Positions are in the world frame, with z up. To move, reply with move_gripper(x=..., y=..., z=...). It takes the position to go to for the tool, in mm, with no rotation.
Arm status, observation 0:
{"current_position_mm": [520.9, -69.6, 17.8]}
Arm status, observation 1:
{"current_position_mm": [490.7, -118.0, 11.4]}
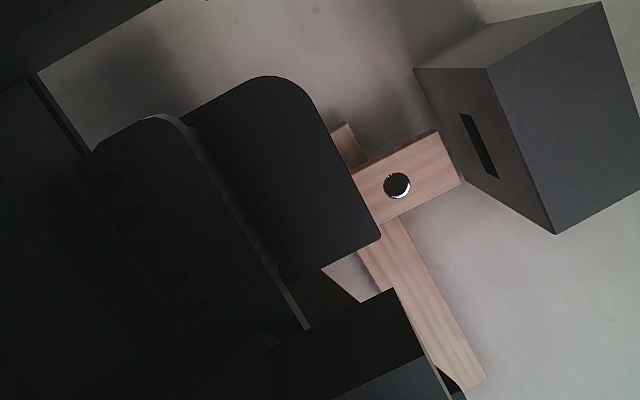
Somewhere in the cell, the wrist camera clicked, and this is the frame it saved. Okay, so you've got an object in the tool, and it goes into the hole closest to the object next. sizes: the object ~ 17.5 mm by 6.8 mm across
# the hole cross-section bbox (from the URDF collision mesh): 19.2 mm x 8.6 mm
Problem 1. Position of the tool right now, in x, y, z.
[490.7, -118.0, 11.4]
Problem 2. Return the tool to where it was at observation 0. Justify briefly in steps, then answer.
Now at [490.7, -118.0, 11.4]
Move by [30.2, 48.4, 6.4]
x: 490.7 + 30.2 = 520.9
y: -118.0 + 48.4 = -69.6
z: 11.4 + 6.4 = 17.8
Answer: move_gripper(x=520.9, y=-69.6, z=17.8)
